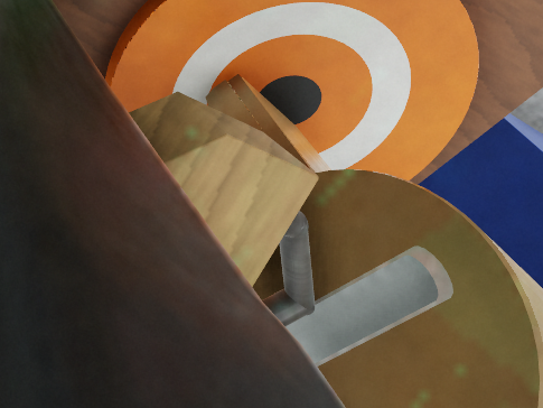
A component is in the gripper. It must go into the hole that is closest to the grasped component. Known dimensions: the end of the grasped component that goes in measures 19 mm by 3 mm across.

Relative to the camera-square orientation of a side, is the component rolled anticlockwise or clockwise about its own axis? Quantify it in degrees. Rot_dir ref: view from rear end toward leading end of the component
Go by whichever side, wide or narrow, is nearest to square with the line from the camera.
29 deg clockwise
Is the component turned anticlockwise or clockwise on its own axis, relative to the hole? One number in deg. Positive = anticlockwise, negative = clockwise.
19
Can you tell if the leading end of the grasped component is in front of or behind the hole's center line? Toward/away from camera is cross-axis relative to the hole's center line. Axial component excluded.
behind
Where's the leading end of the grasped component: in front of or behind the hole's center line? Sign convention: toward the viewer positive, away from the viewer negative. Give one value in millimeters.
-2.7
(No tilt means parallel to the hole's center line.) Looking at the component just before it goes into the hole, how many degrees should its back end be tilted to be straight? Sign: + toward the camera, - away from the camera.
-4°
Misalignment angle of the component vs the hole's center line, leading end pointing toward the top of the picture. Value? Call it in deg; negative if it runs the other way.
13
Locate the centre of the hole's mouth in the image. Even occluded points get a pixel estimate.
(345, 317)
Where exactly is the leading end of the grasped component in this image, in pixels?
(307, 301)
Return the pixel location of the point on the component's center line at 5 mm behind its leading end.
(280, 292)
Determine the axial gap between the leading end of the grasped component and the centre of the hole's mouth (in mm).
2.3
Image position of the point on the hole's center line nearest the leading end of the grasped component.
(333, 307)
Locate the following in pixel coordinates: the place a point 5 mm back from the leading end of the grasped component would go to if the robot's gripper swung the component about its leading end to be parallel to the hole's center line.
(282, 281)
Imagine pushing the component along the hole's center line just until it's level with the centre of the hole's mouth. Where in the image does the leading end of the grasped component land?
(319, 311)
